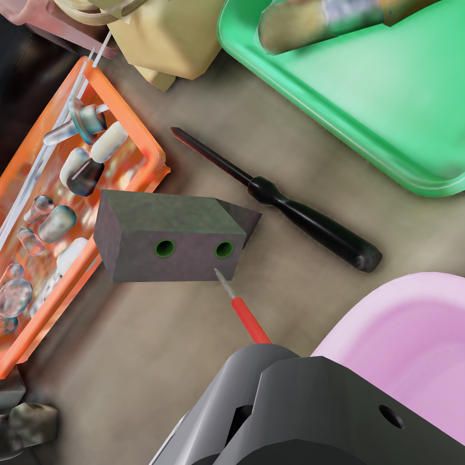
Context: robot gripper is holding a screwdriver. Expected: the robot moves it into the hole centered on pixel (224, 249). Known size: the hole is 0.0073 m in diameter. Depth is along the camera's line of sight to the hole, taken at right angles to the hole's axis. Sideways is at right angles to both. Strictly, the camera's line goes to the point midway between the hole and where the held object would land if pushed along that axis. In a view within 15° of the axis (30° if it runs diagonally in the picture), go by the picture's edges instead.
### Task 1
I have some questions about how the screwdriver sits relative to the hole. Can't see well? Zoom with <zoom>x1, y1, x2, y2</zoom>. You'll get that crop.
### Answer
<zoom>160, 200, 270, 310</zoom>
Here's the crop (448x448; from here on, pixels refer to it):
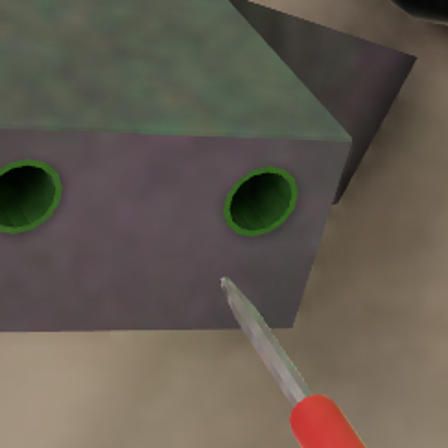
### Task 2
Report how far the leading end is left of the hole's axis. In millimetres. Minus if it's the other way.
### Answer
+7.9
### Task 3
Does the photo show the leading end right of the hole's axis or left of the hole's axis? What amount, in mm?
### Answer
left, 7.9 mm
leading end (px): (224,280)
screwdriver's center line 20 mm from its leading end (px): (303,401)
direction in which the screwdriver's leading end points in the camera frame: [-0.38, -0.49, 0.78]
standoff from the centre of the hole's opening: 16.8 mm
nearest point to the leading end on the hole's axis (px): (328,287)
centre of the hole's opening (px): (260,201)
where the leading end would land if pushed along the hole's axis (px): (160,193)
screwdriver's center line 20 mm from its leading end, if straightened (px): (311,400)
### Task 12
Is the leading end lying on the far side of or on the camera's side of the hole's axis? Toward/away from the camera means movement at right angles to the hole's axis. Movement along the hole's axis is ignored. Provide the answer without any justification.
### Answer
camera's side
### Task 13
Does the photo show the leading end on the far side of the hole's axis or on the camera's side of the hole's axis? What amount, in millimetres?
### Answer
camera's side, 9.3 mm
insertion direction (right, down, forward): [-0.42, -0.49, 0.77]
